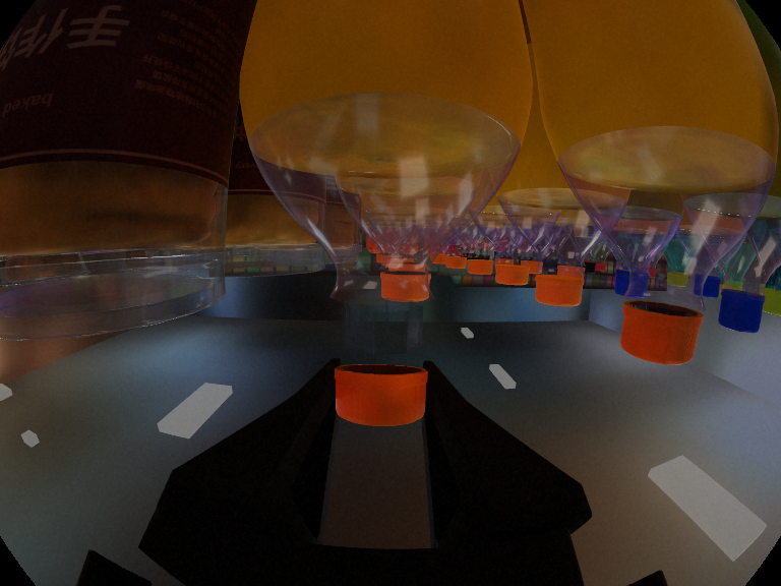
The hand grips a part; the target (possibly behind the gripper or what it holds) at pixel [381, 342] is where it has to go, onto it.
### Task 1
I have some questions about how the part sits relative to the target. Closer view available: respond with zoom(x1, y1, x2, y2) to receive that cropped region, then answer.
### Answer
zoom(300, 280, 450, 430)
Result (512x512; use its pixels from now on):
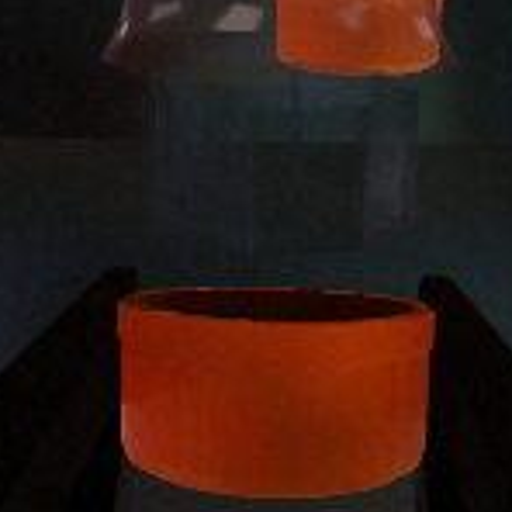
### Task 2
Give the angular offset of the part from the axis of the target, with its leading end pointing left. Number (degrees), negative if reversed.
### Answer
-1
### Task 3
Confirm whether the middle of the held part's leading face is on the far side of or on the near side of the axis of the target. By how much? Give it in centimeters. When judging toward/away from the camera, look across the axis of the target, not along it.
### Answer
far side, 0.03 cm
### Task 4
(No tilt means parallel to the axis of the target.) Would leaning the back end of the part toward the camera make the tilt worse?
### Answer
Yes
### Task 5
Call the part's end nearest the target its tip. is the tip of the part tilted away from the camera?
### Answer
yes
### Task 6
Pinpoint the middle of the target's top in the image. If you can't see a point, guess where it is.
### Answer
(277, 212)
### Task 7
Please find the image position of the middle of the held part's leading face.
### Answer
(276, 303)
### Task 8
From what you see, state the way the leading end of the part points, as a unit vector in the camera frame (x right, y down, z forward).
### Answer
[0.03, -0.99, 0.13]
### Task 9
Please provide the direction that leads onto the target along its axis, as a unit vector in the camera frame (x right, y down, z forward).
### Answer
[0.02, -0.99, -0.15]
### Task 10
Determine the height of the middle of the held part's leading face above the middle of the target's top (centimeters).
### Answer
0.96 cm
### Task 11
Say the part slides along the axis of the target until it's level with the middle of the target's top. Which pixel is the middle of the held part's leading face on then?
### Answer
(277, 211)
